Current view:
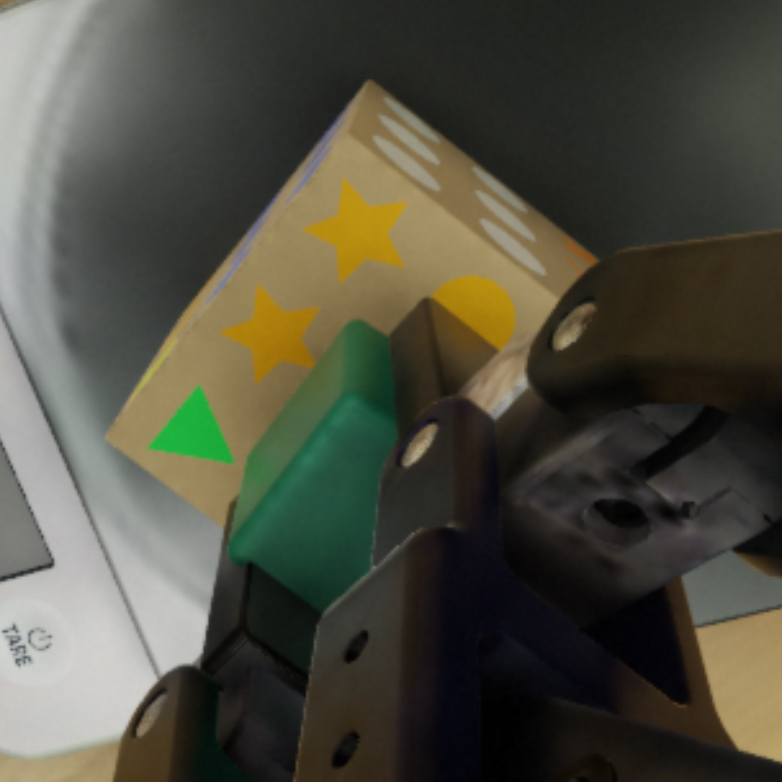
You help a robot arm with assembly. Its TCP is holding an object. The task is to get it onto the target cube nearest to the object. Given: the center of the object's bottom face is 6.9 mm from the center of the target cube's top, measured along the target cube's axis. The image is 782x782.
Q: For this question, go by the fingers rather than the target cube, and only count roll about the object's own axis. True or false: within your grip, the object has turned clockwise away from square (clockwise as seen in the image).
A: False
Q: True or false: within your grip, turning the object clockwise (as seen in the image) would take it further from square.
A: False
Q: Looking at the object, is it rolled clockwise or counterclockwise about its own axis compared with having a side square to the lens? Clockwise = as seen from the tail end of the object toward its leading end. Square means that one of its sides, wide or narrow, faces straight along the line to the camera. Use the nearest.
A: clockwise
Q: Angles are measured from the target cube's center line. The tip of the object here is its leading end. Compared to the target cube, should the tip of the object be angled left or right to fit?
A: Right.
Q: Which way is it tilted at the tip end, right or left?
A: left
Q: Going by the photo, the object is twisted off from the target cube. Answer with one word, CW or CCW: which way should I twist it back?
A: CW
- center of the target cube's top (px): (381, 418)
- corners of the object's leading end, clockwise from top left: (353, 309), (518, 418), (401, 559), (242, 458)
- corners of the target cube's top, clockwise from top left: (347, 131), (684, 396), (411, 673), (101, 439)
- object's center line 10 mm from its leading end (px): (378, 474)
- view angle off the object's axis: 26°
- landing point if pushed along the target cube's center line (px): (380, 418)
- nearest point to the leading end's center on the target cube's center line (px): (379, 439)
